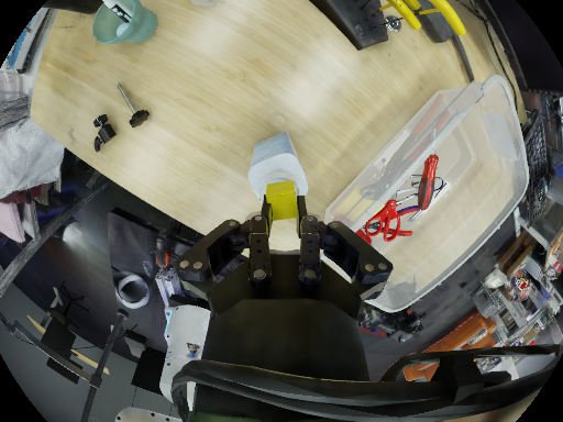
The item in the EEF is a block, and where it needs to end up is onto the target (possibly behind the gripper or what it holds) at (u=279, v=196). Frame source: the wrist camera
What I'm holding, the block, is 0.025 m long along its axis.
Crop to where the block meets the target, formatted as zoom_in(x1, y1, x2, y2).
zoom_in(220, 150, 330, 260)
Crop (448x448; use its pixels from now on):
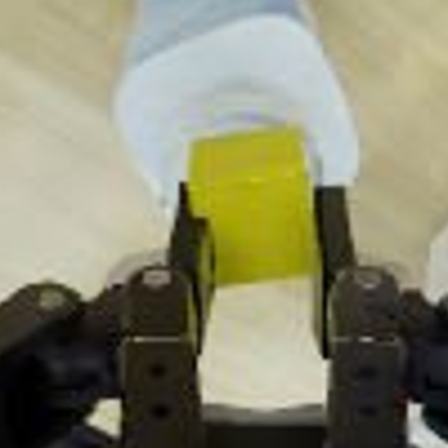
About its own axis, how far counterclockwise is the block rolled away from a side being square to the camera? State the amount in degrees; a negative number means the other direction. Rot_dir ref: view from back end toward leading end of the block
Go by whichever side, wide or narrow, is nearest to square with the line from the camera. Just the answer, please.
4
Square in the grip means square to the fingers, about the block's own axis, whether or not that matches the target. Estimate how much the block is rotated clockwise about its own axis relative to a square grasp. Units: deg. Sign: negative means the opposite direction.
-8
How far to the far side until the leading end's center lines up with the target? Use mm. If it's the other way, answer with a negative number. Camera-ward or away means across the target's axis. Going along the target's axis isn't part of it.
3.8
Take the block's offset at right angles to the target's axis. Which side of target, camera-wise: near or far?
Near.
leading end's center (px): (251, 179)
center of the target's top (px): (243, 188)
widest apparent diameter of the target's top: 163 px
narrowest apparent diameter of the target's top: 142 px
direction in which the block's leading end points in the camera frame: [-0.03, -0.52, 0.85]
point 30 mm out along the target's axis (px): (247, 255)
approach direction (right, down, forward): [-0.04, -0.53, 0.85]
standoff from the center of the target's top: 3.0 mm
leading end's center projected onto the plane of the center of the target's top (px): (251, 173)
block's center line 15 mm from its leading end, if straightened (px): (253, 210)
